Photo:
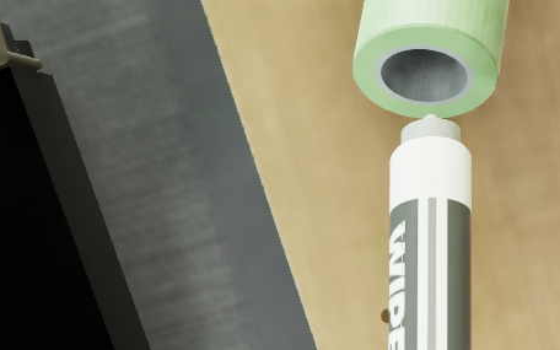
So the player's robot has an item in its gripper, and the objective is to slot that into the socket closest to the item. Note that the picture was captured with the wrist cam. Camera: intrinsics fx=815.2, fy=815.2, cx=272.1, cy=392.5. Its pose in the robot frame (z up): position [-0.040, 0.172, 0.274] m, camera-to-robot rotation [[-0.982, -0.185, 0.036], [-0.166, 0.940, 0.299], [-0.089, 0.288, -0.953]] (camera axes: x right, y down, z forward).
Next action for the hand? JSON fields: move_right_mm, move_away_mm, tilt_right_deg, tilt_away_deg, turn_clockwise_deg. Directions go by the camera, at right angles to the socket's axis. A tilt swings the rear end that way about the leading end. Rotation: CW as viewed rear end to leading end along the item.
{"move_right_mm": -3.0, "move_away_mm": 5.4, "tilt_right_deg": -8, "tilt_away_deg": -5, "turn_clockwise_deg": 0}
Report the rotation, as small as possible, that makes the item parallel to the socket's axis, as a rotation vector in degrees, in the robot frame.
[4, 5, -7]
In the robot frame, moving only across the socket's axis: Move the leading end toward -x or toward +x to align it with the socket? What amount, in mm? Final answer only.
+x, 2.5 mm
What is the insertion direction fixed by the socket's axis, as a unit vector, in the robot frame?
[0.00, -0.85, -0.52]
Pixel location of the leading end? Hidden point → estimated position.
[430, 115]
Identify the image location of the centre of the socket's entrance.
[423, 76]
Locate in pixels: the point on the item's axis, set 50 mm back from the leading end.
[429, 329]
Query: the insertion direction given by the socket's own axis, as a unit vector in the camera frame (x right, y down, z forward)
[0.19, -0.95, 0.24]
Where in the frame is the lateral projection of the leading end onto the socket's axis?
[415, 127]
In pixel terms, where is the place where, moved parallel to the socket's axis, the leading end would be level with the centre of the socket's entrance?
[439, 62]
